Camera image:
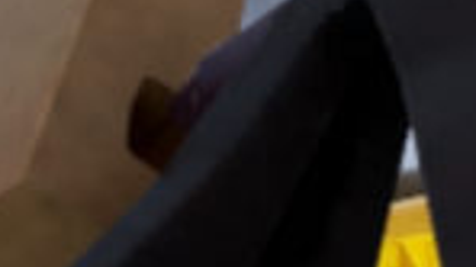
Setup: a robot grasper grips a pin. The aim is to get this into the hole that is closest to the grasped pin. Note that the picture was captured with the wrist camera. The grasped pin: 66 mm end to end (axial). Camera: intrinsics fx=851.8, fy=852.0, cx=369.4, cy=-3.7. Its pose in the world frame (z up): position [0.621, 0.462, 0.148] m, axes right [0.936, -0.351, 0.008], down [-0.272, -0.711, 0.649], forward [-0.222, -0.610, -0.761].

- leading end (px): [183, 118]
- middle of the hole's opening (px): [164, 128]
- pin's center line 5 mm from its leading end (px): [215, 96]
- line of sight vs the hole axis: 49 degrees
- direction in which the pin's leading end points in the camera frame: [-0.80, 0.54, 0.25]
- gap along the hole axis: 4.8 mm
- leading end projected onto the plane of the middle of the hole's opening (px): [156, 136]
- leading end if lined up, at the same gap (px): [191, 111]
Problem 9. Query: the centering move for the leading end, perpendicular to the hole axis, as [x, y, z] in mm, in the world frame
[0.3, -0.8, -1.7]
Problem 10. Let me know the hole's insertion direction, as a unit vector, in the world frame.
[-0.94, -0.34, 0.00]
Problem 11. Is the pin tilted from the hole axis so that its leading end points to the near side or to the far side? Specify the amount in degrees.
near side, 10 degrees
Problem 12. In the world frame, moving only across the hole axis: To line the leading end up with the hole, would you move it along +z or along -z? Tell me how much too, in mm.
-z, 1.7 mm
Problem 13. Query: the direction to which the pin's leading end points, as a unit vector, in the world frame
[-0.95, -0.26, 0.16]
